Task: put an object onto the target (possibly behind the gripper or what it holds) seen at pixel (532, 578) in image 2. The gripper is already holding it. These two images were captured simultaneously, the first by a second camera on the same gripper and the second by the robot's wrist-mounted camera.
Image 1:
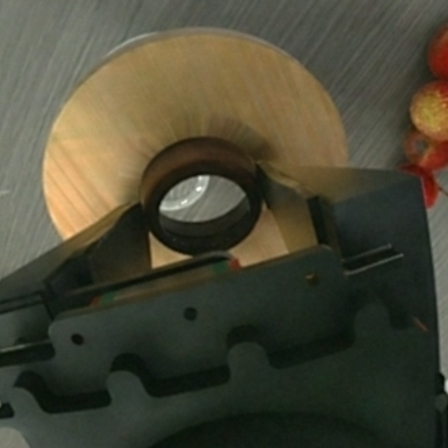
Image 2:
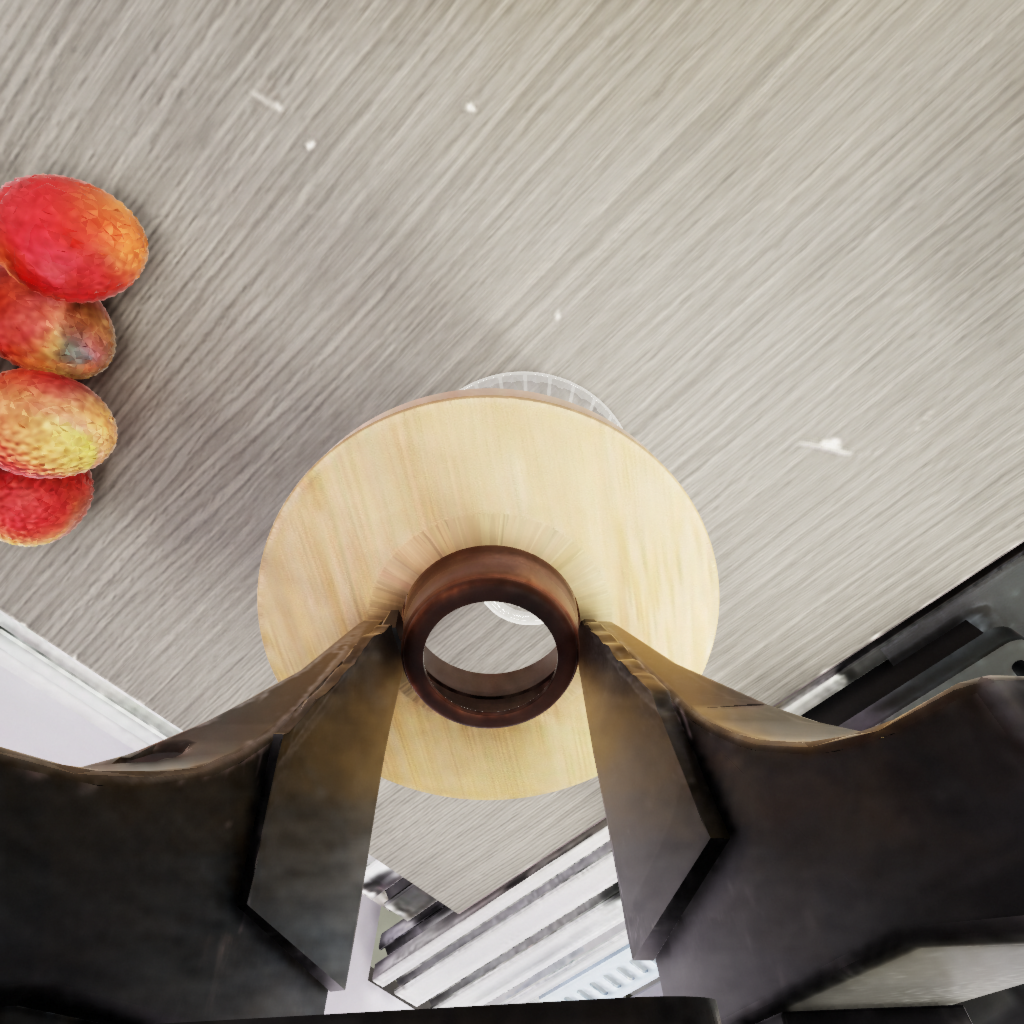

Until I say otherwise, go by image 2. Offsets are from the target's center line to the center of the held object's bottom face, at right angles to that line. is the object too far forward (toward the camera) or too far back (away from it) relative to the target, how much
too far back, 2.6 mm
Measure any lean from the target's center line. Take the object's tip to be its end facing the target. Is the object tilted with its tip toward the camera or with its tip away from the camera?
It's tilted 2° with its tip away from the camera.
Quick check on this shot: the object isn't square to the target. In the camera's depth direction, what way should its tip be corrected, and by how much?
Toward the camera, 2°
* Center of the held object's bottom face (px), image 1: [196, 174]
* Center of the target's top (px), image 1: [170, 178]
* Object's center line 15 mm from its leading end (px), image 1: [201, 195]
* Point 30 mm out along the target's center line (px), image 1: [174, 219]
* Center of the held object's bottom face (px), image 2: [491, 603]
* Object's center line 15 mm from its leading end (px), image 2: [491, 632]
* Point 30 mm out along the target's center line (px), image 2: [538, 637]
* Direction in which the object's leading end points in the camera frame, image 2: [-0.03, -0.35, 0.94]
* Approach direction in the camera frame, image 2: [-0.02, -0.38, 0.93]
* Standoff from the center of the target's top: 8.7 mm
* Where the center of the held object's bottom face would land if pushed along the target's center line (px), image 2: [491, 588]
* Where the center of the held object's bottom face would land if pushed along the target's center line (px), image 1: [194, 164]
